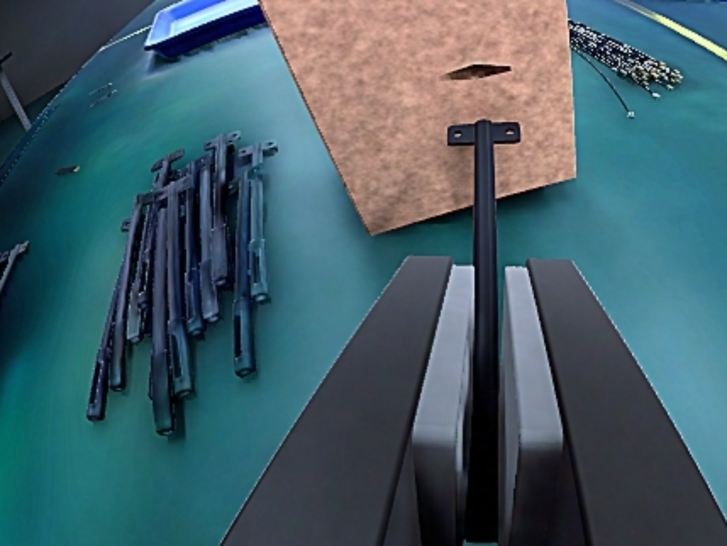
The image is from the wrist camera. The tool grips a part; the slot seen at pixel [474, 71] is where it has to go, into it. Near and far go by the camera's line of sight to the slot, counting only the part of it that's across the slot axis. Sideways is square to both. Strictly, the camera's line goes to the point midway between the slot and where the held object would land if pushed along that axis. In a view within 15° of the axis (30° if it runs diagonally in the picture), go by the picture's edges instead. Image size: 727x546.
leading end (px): [483, 123]
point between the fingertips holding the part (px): [487, 348]
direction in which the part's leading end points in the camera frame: [0.03, -0.87, 0.49]
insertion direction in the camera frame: [-0.20, -0.78, 0.60]
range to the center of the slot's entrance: 11.9 cm
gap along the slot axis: 0.92 cm
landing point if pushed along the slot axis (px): [475, 107]
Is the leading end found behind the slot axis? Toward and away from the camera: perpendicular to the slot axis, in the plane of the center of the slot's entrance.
yes
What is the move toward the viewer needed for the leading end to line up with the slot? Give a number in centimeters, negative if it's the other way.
0.97
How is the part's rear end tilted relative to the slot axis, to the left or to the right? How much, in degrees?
left, 15.5°
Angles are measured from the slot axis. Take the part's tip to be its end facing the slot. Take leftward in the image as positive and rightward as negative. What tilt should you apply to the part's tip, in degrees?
15.5°
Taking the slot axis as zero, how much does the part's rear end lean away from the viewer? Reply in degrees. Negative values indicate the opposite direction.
1.5
